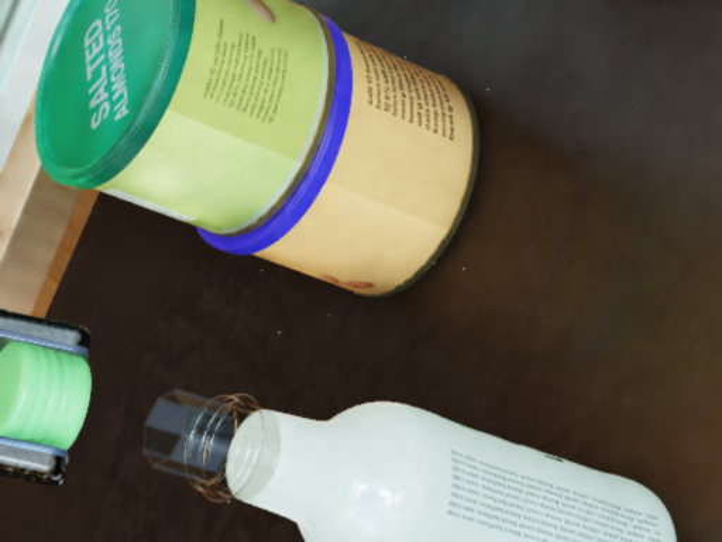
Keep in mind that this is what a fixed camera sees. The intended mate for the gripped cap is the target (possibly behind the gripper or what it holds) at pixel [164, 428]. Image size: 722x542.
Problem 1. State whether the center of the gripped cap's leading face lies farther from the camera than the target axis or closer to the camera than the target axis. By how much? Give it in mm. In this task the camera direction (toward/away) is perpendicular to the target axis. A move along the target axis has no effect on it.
farther, 2.9 mm
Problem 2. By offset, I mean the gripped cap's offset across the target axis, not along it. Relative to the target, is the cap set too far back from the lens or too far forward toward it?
Too far back from the lens, 2.9 mm.
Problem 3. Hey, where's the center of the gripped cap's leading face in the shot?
(68, 406)
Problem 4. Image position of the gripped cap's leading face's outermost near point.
(87, 412)
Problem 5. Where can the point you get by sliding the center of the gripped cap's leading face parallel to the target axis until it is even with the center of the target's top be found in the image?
(156, 432)
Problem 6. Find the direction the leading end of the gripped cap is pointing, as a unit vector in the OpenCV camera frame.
[0.83, 0.27, 0.48]
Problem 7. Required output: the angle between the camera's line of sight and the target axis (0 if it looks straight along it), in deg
60°
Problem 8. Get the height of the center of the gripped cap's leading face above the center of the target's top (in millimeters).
26.0 mm
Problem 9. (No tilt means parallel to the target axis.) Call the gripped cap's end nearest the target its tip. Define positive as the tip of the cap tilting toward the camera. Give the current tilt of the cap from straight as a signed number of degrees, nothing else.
6
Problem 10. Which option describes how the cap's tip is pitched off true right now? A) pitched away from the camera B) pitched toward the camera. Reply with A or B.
B
